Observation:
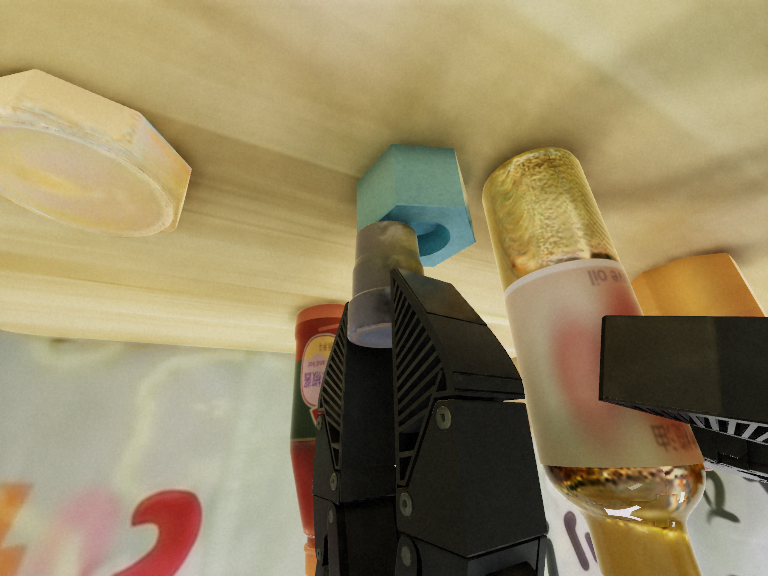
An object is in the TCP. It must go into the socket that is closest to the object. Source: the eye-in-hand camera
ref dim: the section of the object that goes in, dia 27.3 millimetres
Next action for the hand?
Shift the object 14 mm right and 5 mm to the far side. Then slide it straight in.
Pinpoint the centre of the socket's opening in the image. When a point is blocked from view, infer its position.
[418, 240]
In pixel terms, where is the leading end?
[385, 238]
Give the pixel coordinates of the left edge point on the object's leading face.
[355, 241]
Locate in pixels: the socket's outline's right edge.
[450, 237]
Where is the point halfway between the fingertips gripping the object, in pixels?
[395, 293]
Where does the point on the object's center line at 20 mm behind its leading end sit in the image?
[388, 280]
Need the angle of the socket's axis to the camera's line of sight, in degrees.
57
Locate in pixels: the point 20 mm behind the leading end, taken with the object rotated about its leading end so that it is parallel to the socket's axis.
[388, 279]
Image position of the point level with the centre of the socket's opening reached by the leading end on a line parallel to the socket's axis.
[385, 237]
